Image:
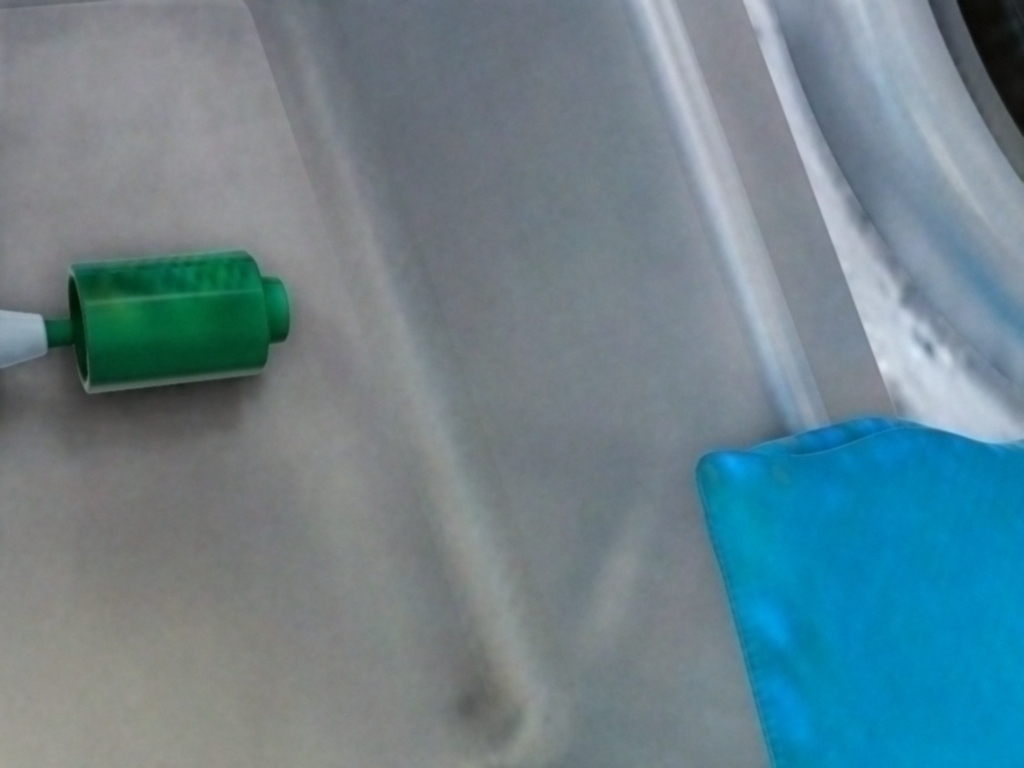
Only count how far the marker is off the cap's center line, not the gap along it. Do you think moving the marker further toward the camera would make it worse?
Yes
